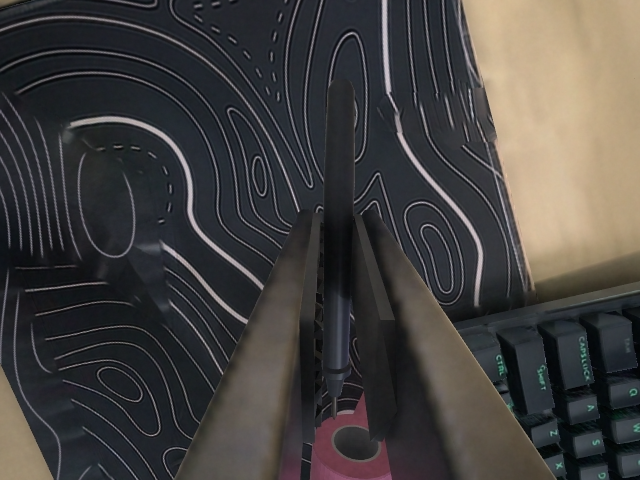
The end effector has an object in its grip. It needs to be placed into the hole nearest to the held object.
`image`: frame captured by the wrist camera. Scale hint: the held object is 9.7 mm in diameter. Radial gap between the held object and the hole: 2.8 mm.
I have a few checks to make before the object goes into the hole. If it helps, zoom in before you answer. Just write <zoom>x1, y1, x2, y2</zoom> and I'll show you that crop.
<zoom>170, 230, 420, 480</zoom>
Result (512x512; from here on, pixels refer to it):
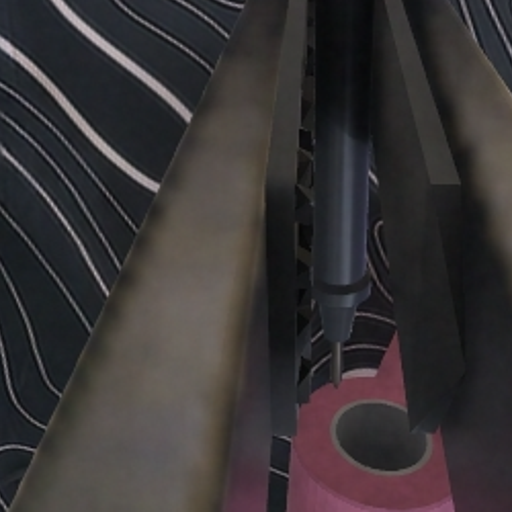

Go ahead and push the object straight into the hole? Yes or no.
No. Swing the object's back end 3° to the right and 6° away from the viewer, pivoting on its leading end. Shift the object 0.8 cm to the right and 0.9 cm away from the viewer. Then push it straight in.

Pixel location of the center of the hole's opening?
(381, 434)

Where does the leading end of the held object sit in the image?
(336, 390)

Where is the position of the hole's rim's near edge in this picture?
(379, 470)

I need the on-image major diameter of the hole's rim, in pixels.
93

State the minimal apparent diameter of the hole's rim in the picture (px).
65

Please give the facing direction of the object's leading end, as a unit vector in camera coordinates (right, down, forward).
[-0.01, 0.98, 0.21]

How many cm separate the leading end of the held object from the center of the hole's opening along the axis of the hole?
1.3 cm

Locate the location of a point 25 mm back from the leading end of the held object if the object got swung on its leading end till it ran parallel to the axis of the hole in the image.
(347, 237)

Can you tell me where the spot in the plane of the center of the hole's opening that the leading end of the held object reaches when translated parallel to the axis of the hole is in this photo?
(330, 467)

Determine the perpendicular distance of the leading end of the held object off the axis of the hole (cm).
1.2
